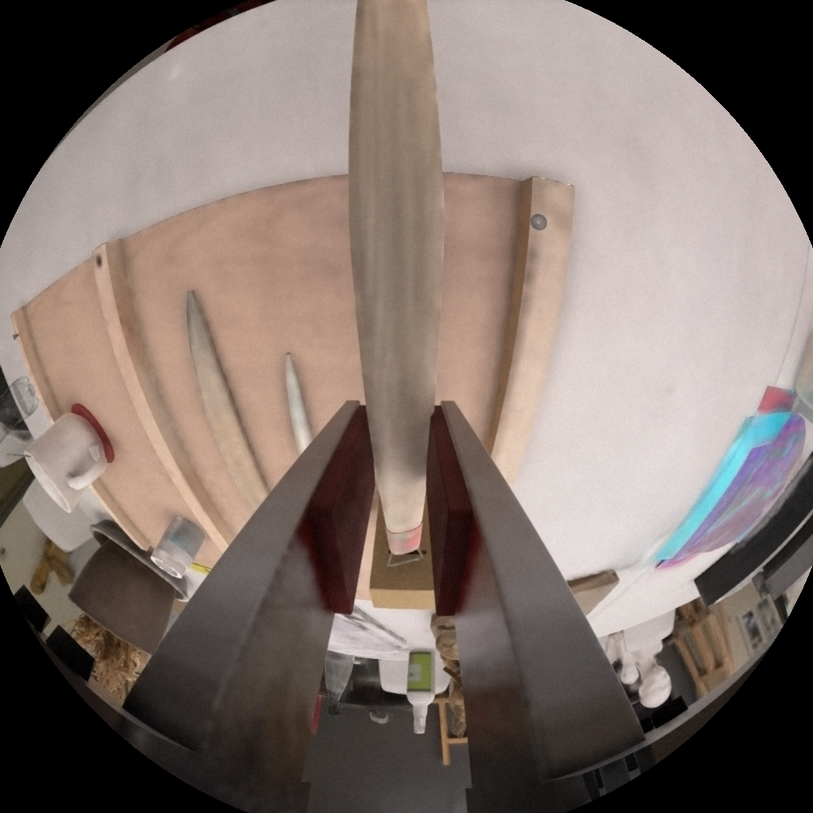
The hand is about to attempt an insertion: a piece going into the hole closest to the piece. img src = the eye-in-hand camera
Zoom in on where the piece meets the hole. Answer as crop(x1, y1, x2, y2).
crop(290, 440, 480, 630)
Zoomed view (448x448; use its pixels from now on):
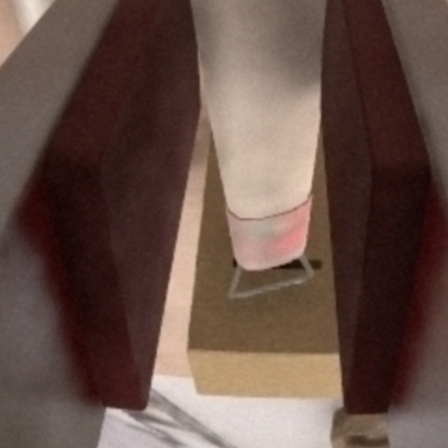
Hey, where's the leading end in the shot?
[271, 288]
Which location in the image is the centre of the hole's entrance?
[276, 264]
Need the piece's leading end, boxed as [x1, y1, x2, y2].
[230, 275, 311, 300]
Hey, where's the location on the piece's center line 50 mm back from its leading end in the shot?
[269, 224]
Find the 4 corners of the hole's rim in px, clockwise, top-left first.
[231, 257], [322, 259], [322, 269], [230, 267]
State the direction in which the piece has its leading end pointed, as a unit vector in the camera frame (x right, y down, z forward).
[0.00, 0.69, 0.72]
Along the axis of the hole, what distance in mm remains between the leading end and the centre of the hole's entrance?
2.6 mm
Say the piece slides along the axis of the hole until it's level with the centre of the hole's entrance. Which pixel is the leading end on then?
[271, 292]
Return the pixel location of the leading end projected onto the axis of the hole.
[276, 259]
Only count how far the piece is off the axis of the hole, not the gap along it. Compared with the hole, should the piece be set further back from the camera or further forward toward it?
Further back
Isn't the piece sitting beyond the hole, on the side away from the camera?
No
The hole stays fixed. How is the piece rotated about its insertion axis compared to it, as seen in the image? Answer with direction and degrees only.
counterclockwise 17.3 degrees
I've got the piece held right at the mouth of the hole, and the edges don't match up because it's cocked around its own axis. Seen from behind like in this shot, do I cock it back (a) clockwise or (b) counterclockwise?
a
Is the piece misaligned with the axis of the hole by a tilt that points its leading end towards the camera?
No
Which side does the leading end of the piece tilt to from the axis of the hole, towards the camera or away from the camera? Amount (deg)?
Away, 13.5°
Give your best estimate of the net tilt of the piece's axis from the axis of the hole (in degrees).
13.6°
